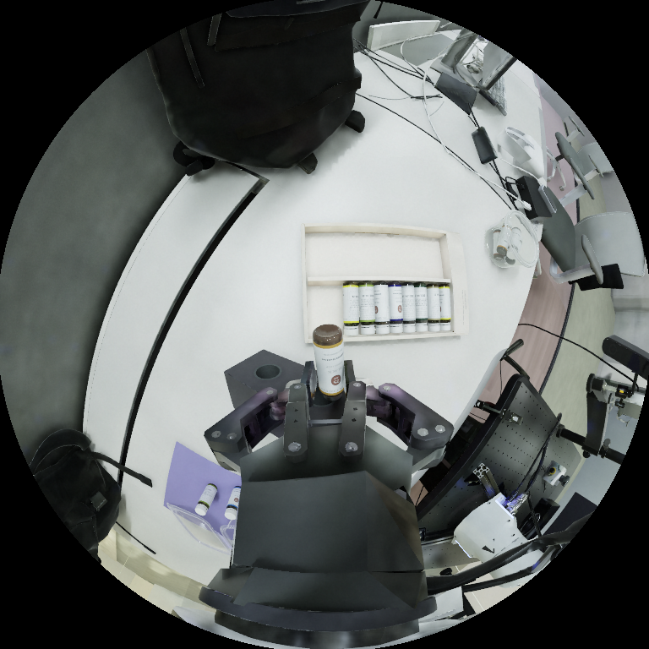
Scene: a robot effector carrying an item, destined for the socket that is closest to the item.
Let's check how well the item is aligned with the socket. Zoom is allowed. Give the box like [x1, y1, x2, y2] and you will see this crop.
[250, 300, 380, 430]
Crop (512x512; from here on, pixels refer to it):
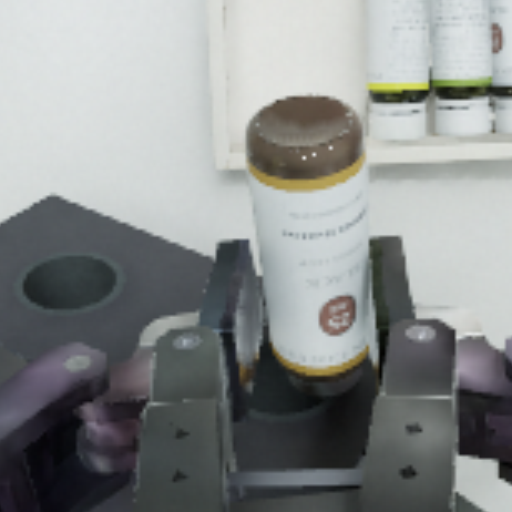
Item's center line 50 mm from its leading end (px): [310, 209]
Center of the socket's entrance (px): [279, 376]
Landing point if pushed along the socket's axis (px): [324, 375]
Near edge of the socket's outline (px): [277, 414]
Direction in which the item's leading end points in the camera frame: [0.08, 0.85, 0.51]
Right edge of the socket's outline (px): [335, 377]
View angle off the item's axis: 42°
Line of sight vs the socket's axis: 49°
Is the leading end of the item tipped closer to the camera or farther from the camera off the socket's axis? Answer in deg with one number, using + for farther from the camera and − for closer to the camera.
8
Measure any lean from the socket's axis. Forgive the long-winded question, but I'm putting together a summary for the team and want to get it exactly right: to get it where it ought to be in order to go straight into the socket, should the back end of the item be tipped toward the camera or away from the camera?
Away
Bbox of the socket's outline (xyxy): [224, 342, 335, 414]
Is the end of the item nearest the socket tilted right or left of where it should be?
right
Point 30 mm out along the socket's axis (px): [280, 276]
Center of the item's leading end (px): [324, 368]
